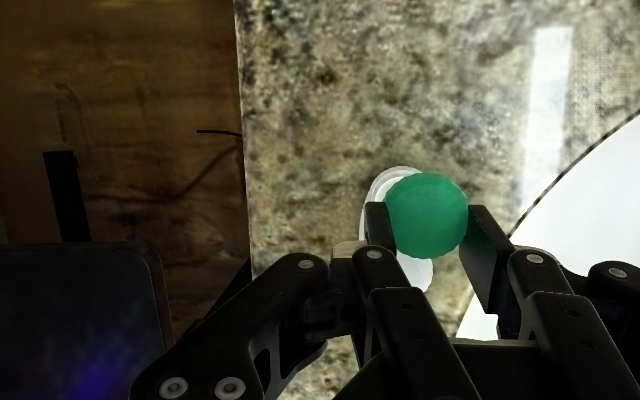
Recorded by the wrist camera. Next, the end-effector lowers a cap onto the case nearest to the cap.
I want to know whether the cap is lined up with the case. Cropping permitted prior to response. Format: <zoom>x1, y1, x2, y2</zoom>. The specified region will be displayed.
<zoom>330, 110, 520, 300</zoom>
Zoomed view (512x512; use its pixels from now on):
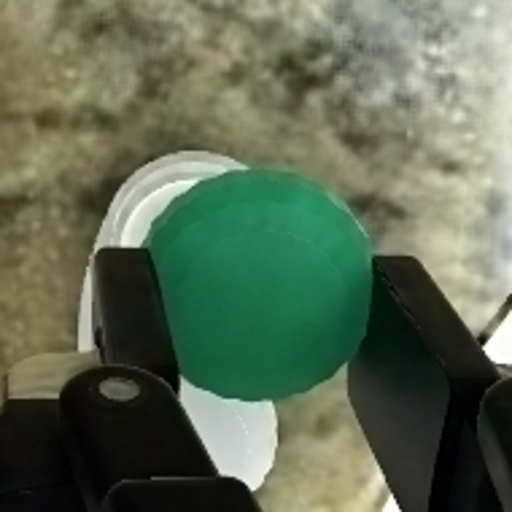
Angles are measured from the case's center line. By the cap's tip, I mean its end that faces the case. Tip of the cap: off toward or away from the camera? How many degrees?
Toward, 6°
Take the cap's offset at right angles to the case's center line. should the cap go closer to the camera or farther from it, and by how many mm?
farther from the camera, 3.3 mm
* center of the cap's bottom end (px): [251, 277]
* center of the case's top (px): [194, 252]
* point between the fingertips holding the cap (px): [248, 311]
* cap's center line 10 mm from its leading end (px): [259, 307]
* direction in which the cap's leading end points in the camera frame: [0.10, -0.36, 0.93]
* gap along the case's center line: 29.5 mm
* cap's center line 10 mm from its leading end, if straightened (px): [257, 299]
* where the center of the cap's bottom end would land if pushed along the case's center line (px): [238, 224]
